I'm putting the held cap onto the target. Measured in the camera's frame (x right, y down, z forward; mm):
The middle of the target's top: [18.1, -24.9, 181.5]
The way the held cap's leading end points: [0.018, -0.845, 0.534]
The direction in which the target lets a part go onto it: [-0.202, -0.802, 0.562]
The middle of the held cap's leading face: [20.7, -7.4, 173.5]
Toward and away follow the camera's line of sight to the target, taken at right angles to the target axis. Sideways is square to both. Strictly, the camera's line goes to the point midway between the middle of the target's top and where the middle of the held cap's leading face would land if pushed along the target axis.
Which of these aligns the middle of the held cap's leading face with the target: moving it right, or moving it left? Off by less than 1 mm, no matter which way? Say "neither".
Right
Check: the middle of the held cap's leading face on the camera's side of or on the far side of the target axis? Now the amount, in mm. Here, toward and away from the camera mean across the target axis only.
Far side, 3.0 mm
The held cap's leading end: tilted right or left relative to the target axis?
Right
